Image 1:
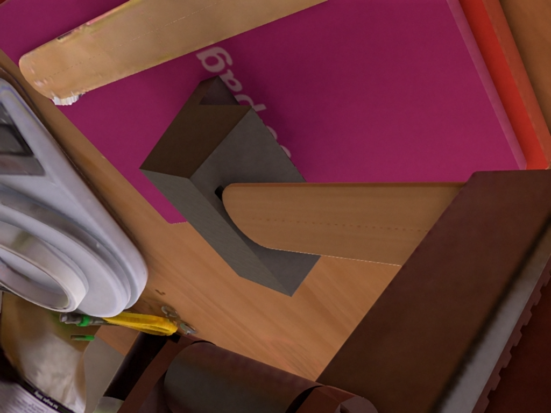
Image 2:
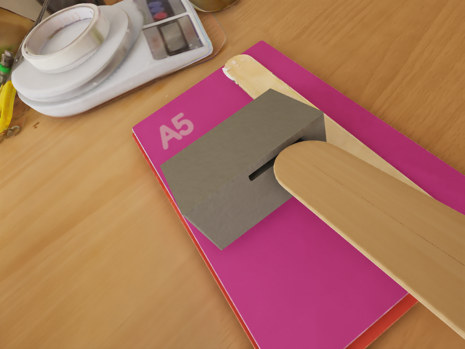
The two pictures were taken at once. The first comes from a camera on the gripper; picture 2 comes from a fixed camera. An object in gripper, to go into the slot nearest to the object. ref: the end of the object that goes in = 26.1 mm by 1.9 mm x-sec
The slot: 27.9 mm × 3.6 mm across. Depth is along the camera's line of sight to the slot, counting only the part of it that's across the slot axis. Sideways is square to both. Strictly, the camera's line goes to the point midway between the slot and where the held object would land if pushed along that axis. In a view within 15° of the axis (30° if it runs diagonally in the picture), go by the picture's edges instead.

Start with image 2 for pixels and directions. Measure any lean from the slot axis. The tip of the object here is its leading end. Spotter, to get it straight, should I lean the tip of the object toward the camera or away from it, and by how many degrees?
Away from the camera, 5.7°
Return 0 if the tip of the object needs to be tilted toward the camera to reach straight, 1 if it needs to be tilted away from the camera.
1
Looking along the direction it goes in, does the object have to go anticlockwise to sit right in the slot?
Yes
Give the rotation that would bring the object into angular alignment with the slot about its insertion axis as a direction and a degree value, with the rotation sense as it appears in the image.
anticlockwise 10.2 deg
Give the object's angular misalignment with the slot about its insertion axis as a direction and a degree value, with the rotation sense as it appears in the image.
clockwise 10.2 deg
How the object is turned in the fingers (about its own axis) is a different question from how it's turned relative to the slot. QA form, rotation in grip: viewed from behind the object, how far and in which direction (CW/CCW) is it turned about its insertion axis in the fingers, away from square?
4.7° CW
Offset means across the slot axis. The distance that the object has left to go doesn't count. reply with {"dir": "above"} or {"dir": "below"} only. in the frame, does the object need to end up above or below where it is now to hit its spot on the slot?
{"dir": "below"}
